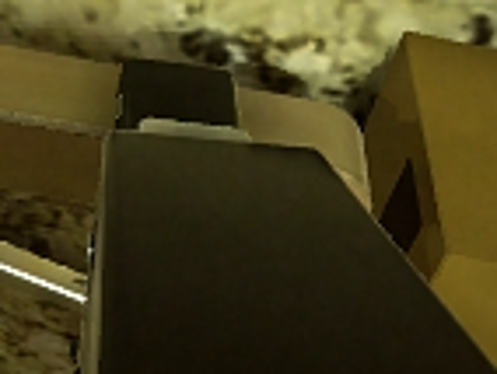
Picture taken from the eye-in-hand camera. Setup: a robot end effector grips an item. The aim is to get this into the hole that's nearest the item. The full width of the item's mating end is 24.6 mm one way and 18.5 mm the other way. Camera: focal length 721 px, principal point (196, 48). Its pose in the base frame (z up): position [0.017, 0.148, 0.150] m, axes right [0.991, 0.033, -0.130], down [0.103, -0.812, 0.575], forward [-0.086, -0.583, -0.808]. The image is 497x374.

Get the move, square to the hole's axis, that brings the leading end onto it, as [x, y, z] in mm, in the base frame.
[-1.0, -7.8, 3.1]

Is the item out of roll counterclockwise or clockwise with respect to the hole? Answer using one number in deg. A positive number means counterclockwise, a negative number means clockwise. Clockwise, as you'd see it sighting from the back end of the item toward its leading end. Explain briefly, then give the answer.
Across its leading end, its midline runs from (359, 151) to (368, 220)
Matched to the hole, that would run from (358, 153) to (369, 219)
So it's rolled about 3° clockwise
So: -3

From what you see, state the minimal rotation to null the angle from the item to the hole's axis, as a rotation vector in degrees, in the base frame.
[0, -3, 0]

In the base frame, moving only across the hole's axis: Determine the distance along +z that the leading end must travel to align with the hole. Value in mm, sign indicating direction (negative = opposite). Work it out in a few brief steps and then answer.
Move toward the bottom of the picture ≈ 7.7 mm, along [-0.09, -0.70, 0.71]
Move to the far side ≈ 3.4 mm, along [-0.09, -0.70, -0.70]
z: 7.7 × 0.71 + 3.4 × -0.7 = 3.1 mm
So: 3.1

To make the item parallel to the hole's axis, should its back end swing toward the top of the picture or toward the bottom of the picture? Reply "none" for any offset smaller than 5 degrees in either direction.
none

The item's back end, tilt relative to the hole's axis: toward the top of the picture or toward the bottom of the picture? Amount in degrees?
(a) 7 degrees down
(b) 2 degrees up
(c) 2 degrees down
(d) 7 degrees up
c

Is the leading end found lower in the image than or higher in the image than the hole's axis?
Higher

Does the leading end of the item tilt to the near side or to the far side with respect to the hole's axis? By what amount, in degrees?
Far side, 2 degrees
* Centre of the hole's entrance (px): (394, 230)
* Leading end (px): (363, 184)
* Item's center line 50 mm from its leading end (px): (121, 141)
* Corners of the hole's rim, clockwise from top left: (410, 153), (422, 225), (379, 307), (372, 234)
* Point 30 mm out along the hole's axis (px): (252, 199)
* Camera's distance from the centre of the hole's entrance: 15.9 cm
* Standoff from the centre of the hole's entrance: 8.7 mm
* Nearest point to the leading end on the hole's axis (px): (353, 221)
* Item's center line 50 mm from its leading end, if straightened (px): (123, 133)
